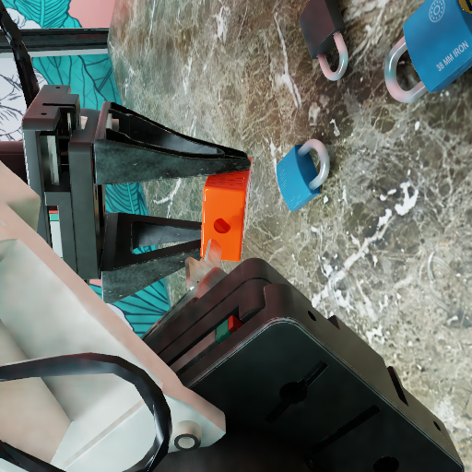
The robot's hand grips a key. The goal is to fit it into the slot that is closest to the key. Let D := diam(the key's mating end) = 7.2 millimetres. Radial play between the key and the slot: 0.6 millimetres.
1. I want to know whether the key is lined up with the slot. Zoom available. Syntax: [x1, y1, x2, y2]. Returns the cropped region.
[170, 190, 270, 290]
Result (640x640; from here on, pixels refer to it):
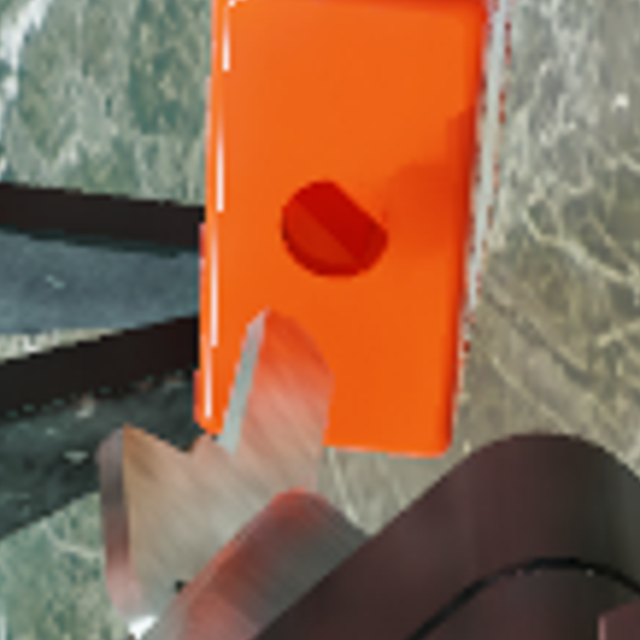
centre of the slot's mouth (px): [334, 229]
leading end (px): [294, 337]
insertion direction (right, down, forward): [0.10, -0.47, 0.88]
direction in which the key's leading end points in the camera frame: [0.05, -0.36, 0.93]
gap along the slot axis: 11.5 mm
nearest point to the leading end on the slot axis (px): [315, 302]
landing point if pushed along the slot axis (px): [314, 263]
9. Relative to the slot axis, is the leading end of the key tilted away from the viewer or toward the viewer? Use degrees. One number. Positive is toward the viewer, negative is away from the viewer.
-8
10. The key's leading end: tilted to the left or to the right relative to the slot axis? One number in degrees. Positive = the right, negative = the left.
-1
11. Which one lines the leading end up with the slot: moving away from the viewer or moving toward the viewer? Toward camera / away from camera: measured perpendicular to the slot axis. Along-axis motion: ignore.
toward
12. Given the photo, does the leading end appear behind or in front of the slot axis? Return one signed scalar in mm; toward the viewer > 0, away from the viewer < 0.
-3.3
